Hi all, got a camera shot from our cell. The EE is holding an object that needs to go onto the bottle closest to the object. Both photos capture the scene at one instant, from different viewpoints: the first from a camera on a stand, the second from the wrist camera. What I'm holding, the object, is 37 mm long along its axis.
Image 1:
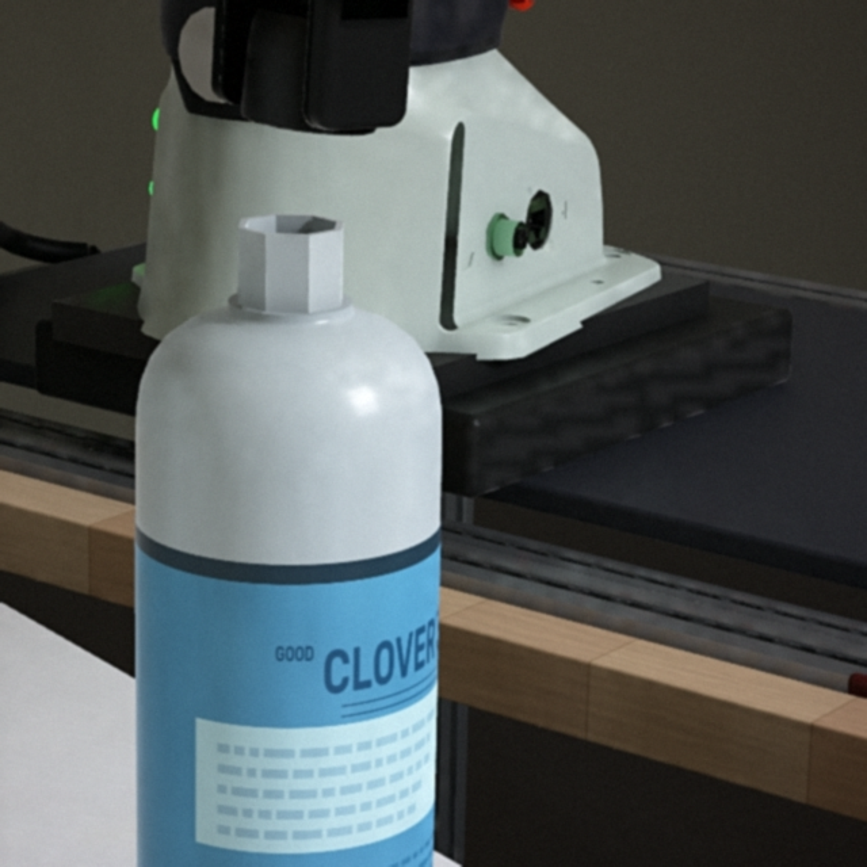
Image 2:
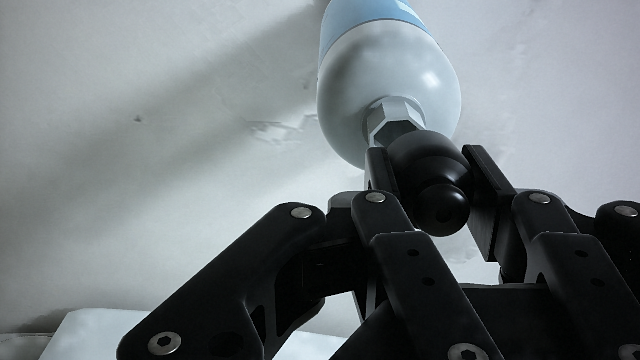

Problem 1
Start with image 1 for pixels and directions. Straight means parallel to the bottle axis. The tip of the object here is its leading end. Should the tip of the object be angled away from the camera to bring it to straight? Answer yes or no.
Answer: yes
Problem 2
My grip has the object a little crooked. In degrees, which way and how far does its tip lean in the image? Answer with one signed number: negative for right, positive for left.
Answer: 6°
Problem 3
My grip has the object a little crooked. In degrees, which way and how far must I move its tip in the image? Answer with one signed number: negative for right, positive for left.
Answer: -6°
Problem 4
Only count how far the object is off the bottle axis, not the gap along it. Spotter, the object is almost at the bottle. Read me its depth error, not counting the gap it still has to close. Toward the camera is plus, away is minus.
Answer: +3.6 mm
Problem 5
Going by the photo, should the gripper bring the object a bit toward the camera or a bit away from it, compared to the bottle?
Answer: A bit away from the camera, 3.6 mm.
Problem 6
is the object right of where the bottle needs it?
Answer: yes
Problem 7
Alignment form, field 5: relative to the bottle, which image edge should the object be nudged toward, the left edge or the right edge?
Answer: Left edge
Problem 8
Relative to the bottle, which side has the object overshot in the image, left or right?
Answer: Right
